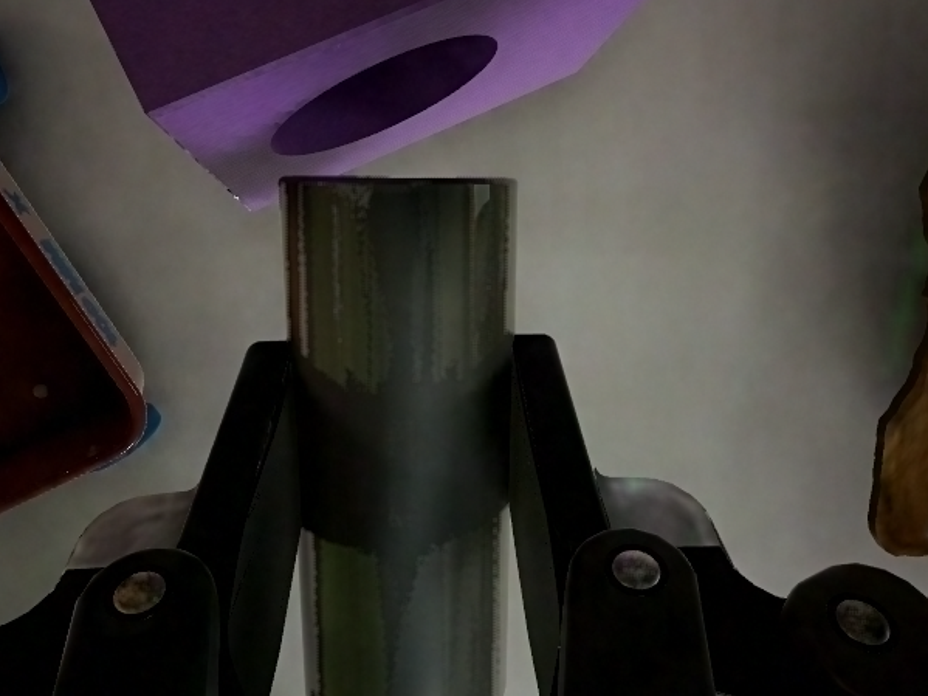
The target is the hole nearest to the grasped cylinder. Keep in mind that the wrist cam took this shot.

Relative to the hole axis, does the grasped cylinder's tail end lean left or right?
Left
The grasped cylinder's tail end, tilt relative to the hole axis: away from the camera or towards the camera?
Away
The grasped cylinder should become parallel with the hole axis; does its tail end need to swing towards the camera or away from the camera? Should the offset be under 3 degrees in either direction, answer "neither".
Towards
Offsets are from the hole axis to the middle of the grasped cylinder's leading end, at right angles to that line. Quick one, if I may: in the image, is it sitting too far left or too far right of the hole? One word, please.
left
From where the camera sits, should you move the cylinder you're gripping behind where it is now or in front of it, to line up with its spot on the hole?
Behind
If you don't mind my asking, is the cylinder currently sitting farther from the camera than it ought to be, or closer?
closer
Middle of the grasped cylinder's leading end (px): (399, 176)
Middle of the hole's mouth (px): (385, 100)
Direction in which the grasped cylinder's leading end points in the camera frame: [0.00, -0.97, -0.23]
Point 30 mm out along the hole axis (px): (474, 297)
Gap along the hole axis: 1.06 cm
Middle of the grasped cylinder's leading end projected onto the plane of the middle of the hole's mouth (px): (367, 103)
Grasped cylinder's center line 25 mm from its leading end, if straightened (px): (474, 341)
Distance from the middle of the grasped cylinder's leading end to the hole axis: 0.36 cm
